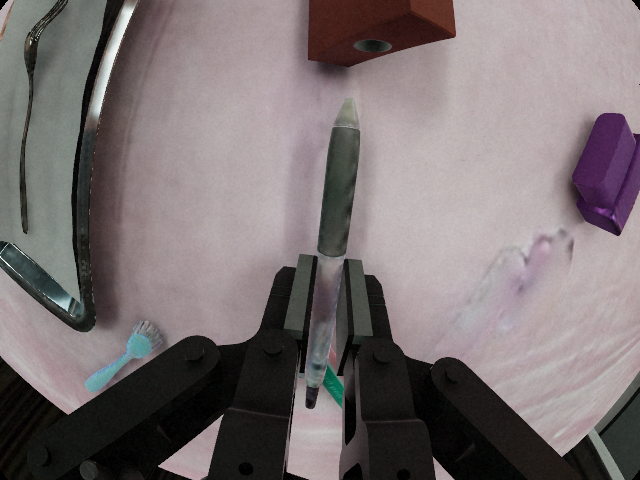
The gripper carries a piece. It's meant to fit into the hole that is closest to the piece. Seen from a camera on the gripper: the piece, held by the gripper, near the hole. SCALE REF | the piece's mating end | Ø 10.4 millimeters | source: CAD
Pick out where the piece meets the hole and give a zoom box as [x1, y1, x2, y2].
[240, 10, 450, 220]
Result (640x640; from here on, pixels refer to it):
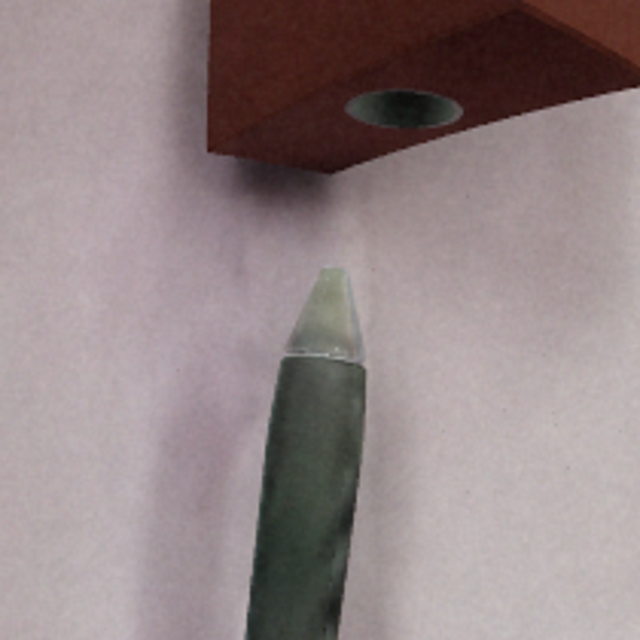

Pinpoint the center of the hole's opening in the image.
(404, 110)

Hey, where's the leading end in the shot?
(334, 268)

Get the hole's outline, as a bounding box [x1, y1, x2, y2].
[352, 92, 455, 126]

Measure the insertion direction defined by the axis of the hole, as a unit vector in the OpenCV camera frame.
[0.01, -0.94, -0.34]

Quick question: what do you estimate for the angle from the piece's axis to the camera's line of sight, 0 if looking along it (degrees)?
79

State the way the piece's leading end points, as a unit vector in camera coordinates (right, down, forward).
[0.10, -0.94, -0.33]

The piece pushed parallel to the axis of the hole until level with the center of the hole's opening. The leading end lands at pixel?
(335, 106)

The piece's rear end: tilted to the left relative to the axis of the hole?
yes

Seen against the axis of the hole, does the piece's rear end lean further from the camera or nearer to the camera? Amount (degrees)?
1 degree nearer

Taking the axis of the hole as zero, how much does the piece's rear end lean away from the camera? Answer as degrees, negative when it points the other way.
-1
